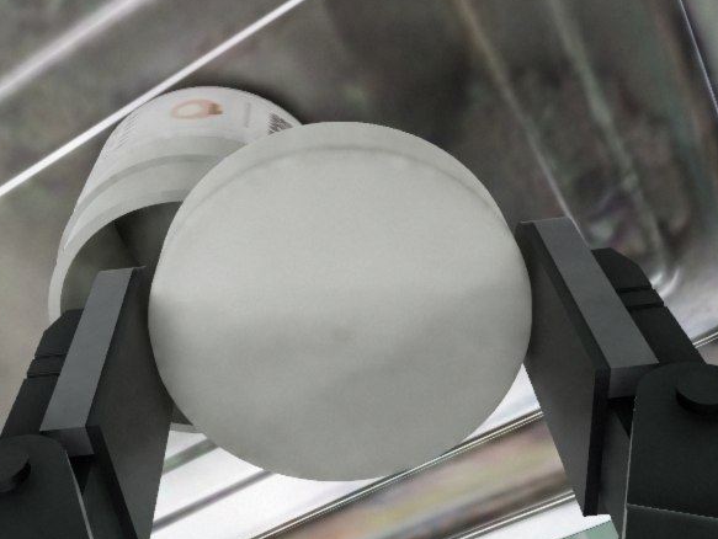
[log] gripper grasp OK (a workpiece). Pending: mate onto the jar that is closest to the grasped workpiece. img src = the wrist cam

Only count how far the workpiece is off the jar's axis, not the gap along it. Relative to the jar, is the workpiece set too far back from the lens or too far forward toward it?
Too far forward toward the lens, 9 mm.
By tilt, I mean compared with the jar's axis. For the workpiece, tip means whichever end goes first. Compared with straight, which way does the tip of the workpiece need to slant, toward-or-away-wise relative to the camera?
Toward the camera
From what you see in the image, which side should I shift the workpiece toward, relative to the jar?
The left
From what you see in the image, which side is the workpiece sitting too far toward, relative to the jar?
The right
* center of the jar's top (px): [196, 323]
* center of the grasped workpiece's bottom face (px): [337, 296]
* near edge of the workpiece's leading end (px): [354, 121]
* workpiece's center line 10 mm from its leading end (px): [340, 329]
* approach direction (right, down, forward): [-0.02, -0.55, 0.83]
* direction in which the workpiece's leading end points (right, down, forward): [-0.02, -0.50, 0.87]
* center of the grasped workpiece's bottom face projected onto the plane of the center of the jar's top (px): [336, 280]
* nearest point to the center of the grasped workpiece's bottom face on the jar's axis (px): [193, 339]
